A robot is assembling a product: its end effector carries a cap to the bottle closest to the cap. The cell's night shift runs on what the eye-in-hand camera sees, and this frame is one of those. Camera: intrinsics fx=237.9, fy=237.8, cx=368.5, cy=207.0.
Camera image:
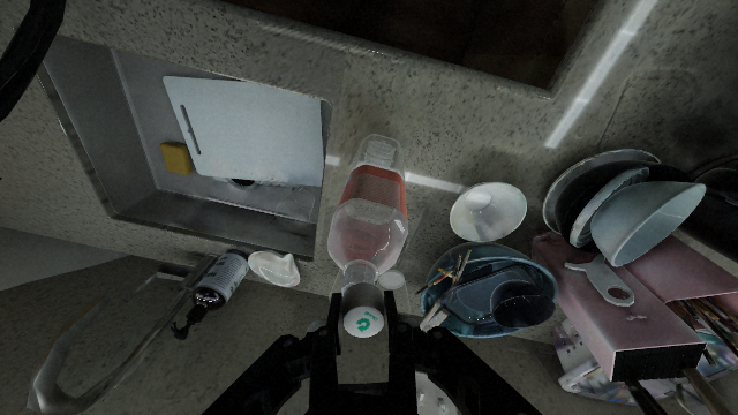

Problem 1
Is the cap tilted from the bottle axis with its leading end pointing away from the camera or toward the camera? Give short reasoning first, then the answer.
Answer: Leading end at (362, 299)
20 mm back along its center line: (363, 318)
If it were straight, that would be at (359, 323)
The difference has a component of 3.8 px toward the camera
At about 0.78 px/mm, that's 3.8 / 0.78 = 4.9 mm
Its tail end leans asin(4.9 / 20) = 14° that way, so its leading end points away from the camera
Final answer: Away

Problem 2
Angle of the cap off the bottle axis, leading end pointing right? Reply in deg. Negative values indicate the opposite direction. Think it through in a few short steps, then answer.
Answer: Leading end at (362, 299)
20 mm back along its center line: (363, 318)
If it were straight, that would be at (359, 323)
The difference has a component of 2.6 px right
At about 1.38 px/mm, that's 2.6 / 1.38 = 1.9 mm
Its tail end leans asin(1.9 / 20) = 5° that way, so its leading end points left
Final answer: -5

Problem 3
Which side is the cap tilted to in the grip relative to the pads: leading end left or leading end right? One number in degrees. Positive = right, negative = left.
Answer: 0

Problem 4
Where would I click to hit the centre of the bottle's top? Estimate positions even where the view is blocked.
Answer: (357, 293)

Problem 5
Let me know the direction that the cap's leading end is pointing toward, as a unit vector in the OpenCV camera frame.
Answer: [-0.03, -0.34, 0.94]

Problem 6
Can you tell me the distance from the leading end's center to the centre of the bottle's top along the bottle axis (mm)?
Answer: 5.5 mm

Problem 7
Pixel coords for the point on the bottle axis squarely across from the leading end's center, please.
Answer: (356, 299)

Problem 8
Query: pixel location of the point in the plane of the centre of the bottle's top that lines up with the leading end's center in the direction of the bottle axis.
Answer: (363, 293)
